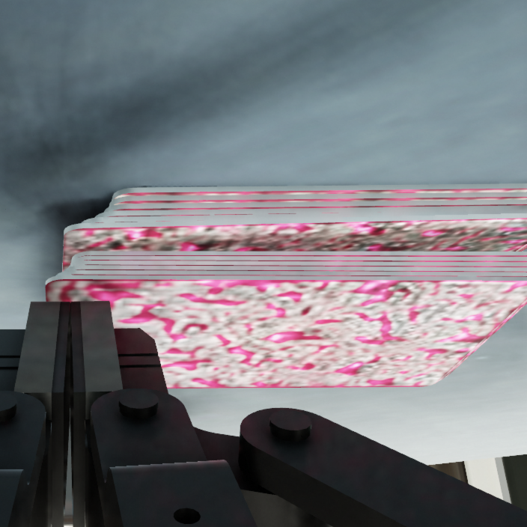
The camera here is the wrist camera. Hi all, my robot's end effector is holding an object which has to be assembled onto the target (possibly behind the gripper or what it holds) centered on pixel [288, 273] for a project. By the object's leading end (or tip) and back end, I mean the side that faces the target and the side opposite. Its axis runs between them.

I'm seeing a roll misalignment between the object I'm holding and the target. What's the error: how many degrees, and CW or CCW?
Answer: 2.4° CCW
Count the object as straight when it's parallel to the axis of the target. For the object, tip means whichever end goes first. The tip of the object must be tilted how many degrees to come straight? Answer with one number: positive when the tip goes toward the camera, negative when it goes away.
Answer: +8.2°
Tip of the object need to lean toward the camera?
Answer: Yes
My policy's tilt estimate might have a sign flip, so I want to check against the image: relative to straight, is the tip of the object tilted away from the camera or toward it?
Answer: The tip is tilted away from the camera.
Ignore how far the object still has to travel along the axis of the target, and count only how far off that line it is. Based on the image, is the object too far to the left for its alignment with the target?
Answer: Yes
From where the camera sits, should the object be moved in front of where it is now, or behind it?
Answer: in front
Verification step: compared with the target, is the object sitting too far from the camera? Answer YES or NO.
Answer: YES
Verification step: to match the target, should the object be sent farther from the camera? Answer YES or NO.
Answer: NO
